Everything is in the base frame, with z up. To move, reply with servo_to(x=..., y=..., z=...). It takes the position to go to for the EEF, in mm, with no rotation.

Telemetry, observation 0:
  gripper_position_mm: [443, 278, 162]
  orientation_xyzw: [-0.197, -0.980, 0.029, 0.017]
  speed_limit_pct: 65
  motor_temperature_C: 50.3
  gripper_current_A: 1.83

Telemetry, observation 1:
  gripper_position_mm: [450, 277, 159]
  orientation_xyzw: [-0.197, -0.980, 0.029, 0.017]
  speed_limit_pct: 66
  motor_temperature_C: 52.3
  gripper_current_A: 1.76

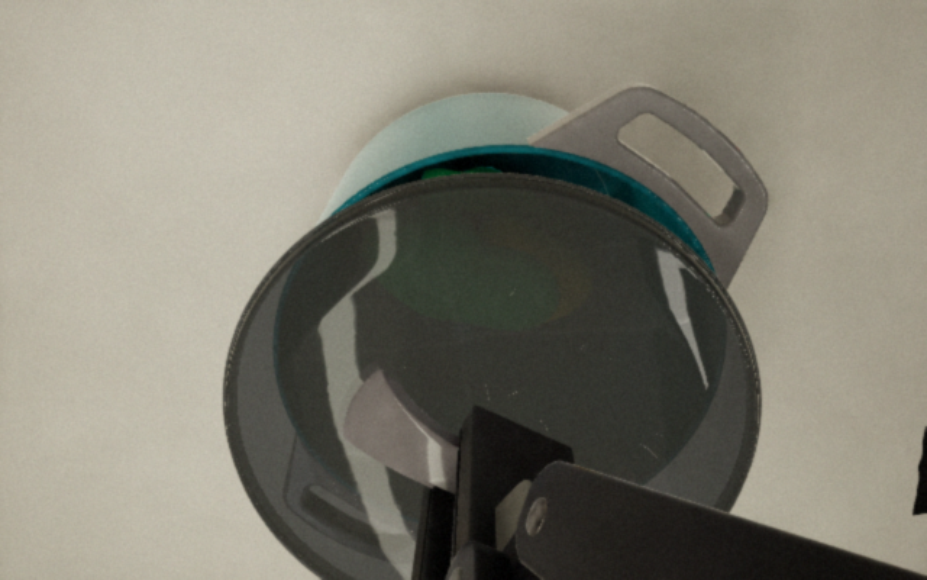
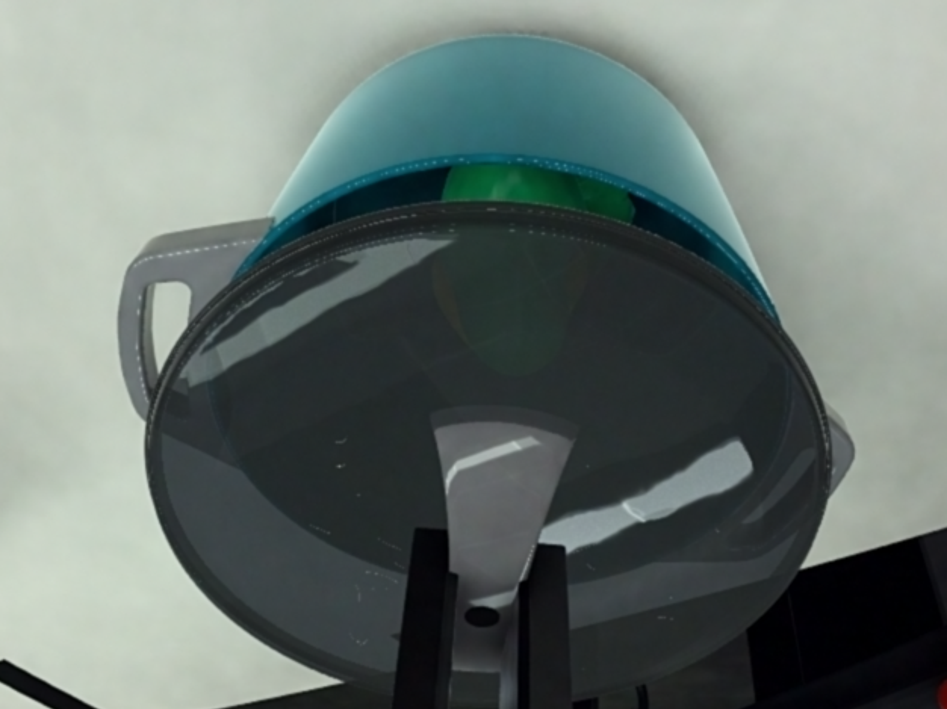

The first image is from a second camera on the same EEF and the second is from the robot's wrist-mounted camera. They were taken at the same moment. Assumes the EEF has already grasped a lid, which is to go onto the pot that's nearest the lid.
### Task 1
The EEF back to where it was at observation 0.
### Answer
servo_to(x=443, y=278, z=162)
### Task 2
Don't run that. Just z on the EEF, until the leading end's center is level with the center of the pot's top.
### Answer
servo_to(x=450, y=277, z=134)
